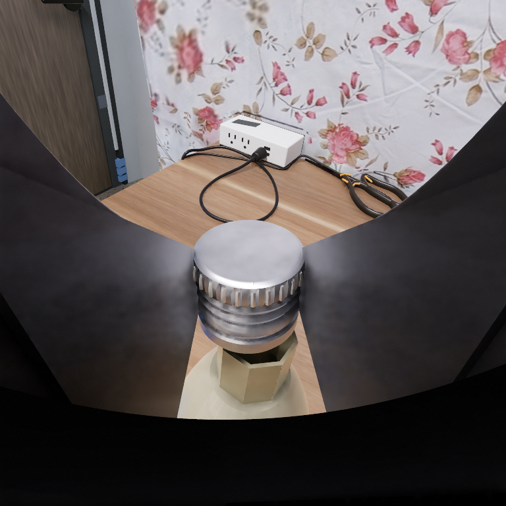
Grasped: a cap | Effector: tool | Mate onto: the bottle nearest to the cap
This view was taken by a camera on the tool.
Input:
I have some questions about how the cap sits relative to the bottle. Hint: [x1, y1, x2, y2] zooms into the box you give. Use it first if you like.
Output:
[160, 190, 360, 390]
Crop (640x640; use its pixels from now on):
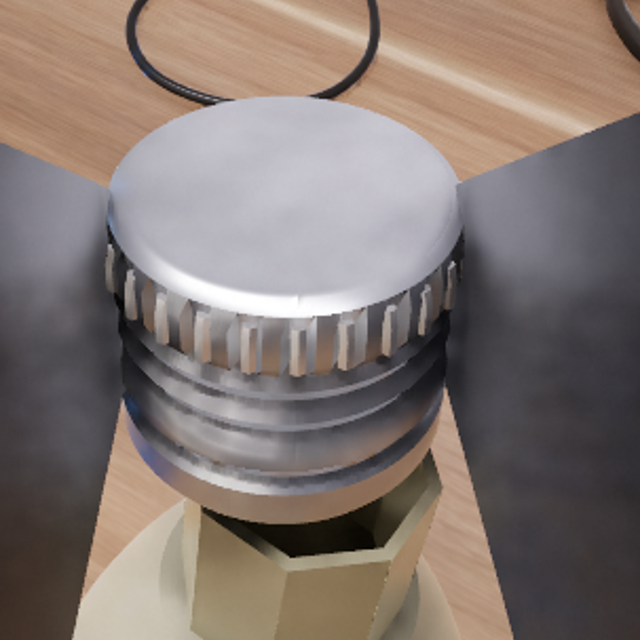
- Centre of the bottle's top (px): [315, 457]
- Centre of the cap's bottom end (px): [282, 398]
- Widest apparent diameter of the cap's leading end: 312 px
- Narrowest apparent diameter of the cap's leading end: 238 px
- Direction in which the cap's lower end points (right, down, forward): [-0.02, 0.79, 0.62]
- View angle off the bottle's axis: 36 deg
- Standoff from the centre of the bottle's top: 5.9 mm
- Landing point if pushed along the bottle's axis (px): [277, 432]
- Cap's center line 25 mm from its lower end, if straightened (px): [310, 227]
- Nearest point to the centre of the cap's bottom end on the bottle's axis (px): [322, 424]
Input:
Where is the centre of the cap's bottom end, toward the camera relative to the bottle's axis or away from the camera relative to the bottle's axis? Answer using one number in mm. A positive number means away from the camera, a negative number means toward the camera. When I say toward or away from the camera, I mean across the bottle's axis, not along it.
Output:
2.3
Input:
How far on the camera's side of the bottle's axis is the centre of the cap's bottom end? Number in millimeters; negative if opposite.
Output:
-2.3
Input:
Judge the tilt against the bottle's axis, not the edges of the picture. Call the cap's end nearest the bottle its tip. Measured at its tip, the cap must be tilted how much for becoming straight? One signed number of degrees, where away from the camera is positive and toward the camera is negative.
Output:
+3°
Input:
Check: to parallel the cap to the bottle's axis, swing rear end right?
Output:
Yes
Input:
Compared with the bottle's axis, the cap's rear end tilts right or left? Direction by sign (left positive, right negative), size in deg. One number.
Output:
6
